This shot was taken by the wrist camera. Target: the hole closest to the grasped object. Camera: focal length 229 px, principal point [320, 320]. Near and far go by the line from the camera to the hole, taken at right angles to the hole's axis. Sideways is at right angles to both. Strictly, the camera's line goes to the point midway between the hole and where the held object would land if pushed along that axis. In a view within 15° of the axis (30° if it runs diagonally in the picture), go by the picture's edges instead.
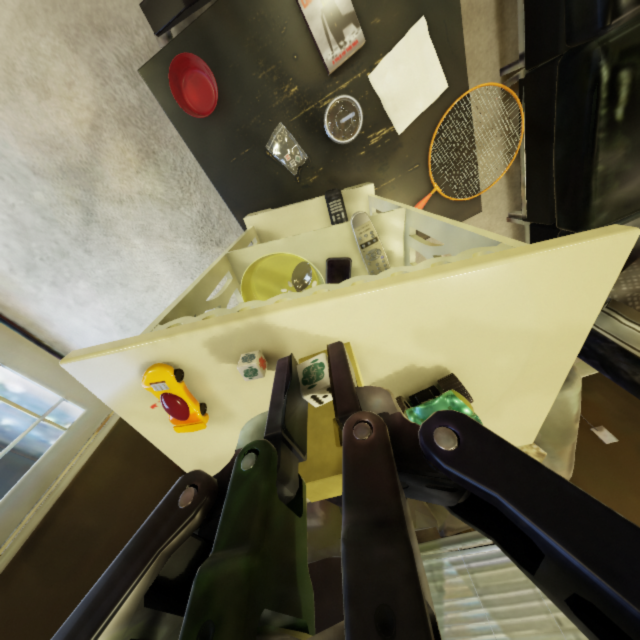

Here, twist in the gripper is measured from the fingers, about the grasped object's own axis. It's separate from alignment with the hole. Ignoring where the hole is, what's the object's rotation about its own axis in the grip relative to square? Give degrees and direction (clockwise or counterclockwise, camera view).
9.3° counterclockwise
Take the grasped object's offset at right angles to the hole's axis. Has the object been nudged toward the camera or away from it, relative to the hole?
Away from it
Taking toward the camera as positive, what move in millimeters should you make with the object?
4 mm
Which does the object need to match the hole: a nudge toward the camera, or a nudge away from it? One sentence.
It needs a nudge toward the camera.
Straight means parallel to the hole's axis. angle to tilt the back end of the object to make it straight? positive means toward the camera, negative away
-17.7°
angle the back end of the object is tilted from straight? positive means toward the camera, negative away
+17.7°
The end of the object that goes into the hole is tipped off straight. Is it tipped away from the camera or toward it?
away
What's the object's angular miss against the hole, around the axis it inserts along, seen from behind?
7.0 degrees counterclockwise
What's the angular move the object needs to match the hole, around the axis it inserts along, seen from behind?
7.0 degrees clockwise
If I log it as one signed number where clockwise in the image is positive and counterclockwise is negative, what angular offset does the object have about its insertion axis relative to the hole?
-7.0°
